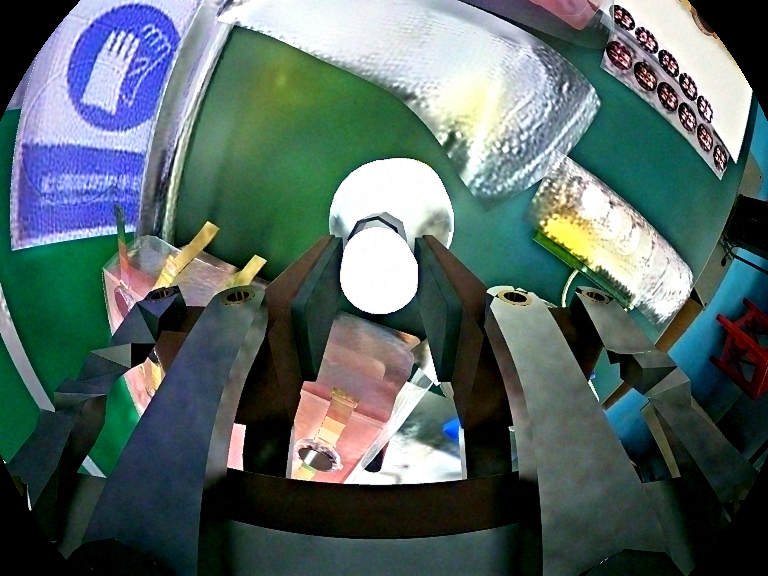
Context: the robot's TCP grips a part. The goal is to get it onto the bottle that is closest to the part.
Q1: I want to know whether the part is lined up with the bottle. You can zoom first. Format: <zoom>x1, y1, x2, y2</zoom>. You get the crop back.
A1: <zoom>310, 180, 460, 330</zoom>
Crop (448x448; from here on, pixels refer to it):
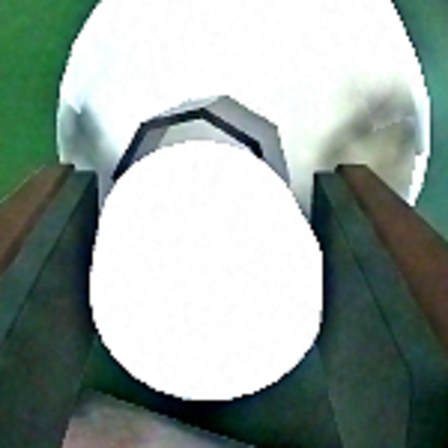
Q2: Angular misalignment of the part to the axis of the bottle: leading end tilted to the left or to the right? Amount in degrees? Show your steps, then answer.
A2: Leading end at [200, 243]
10 mm back along its center line: [200, 268]
If it were straight, that would be at [181, 266]
The difference has a component of 18.5 px to the right
At about 7.83 px/mm, that's 18.5 / 7.83 = 2.4 mm
Its tail end leans asin(2.4 / 10) = 14° that way, so its leading end points to the left
=> 14° left
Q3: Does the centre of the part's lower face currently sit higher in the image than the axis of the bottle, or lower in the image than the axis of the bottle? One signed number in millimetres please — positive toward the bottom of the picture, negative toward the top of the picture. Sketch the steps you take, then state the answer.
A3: Leading end at [200, 243], bottle at [191, 191]
Gap along the axis ≈ 4.6 mm
Pushed straight on, it lands at [208, 234]
Its miss has a component of 42.0 px toward the bottom of the picture
Scale that way ≈ 6.94 px/mm
Offset = 42.0 / 6.94 = 6.1 mm
=> +6.1
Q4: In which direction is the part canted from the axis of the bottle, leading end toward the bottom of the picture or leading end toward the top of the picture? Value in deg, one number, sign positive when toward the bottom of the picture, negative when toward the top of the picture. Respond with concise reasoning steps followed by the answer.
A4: Leading end at [200, 243]
10 mm back along its center line: [200, 268]
If it were straight, that would be at [181, 266]
The difference has a component of 0.6 px toward the bottom of the picture
At about 7.64 px/mm, that's 0.6 / 7.64 = 0.1 mm
Its tail end leans asin(0.1 / 10) = 1° that way, so its leading end points toward the top of the picture
=> -1
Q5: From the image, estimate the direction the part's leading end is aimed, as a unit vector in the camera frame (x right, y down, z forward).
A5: [-0.02, -0.39, 0.92]
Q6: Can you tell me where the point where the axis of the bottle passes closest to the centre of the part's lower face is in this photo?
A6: [182, 199]
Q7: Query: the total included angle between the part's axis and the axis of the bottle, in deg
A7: 14
